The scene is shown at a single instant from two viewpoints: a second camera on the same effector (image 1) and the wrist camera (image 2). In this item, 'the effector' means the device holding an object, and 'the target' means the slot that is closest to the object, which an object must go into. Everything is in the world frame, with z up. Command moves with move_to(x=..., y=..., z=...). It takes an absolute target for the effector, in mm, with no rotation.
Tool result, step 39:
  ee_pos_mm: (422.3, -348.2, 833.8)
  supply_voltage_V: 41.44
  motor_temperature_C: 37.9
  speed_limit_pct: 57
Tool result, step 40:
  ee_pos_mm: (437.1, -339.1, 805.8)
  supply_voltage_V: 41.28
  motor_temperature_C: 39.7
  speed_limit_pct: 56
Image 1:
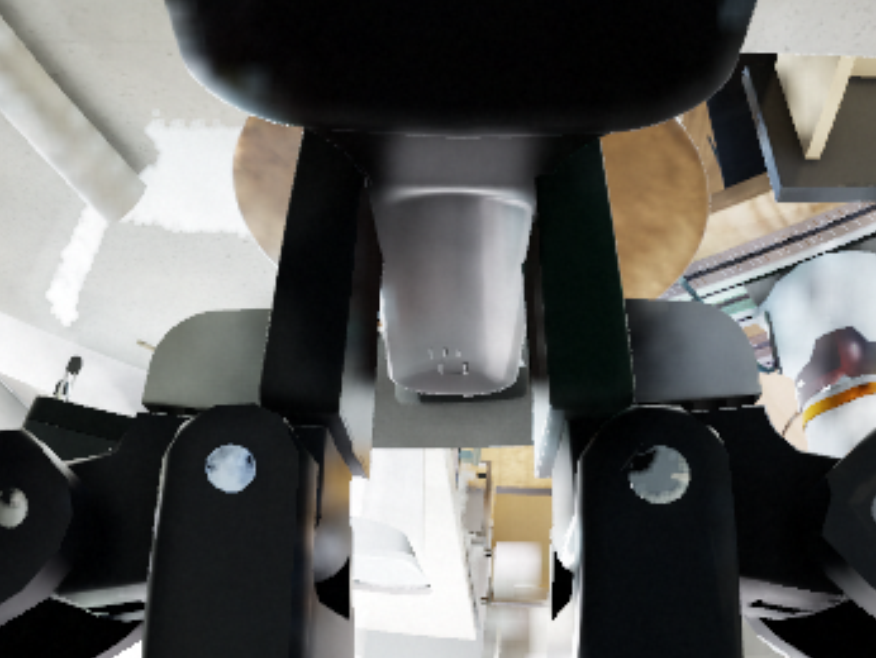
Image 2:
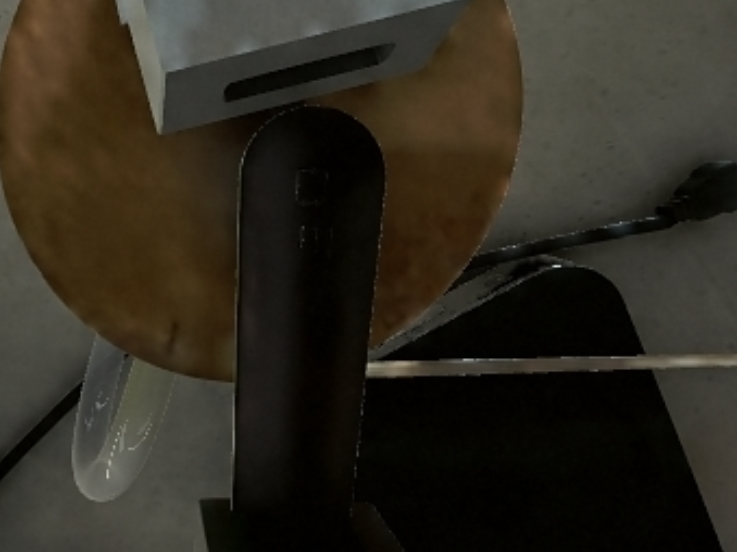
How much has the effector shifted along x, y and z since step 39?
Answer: (14.8, 9.1, -28.0)
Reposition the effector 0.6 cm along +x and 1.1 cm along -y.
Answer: move_to(x=443.1, y=-350.1, z=805.8)
